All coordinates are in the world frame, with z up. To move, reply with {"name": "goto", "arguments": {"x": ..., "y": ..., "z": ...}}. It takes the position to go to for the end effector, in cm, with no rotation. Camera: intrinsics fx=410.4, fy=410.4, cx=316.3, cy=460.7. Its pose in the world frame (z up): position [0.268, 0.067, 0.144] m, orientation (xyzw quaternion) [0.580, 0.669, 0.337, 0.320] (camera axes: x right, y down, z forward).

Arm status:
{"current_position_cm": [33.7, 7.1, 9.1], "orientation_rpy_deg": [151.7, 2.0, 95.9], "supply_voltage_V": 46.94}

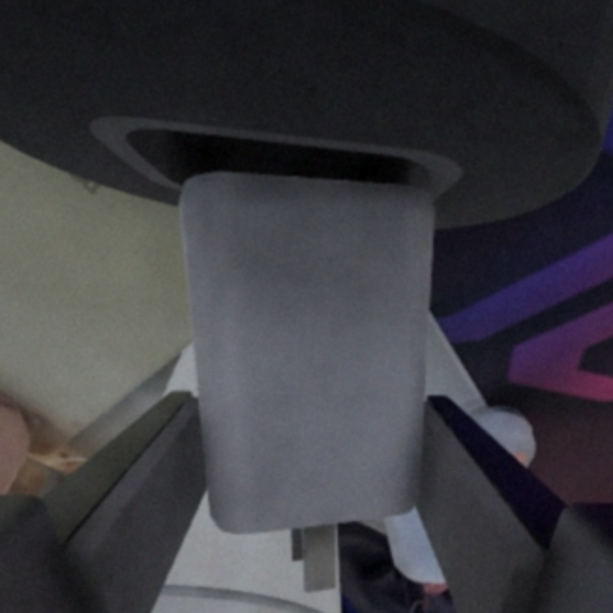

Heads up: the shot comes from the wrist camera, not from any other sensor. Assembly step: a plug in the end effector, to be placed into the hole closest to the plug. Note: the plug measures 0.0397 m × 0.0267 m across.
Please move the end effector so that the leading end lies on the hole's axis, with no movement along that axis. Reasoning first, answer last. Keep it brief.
Now at [33.7, 7.1, 9.1]
Move by [0.0, -0.3, 0.0]
x: 33.7 + 0.0 = 33.7
y: 7.1 - 0.3 = 6.8
z: 9.1 + 0.0 = 9.1
=> {"name": "goto", "arguments": {"x": 33.7, "y": 6.8, "z": 9.1}}
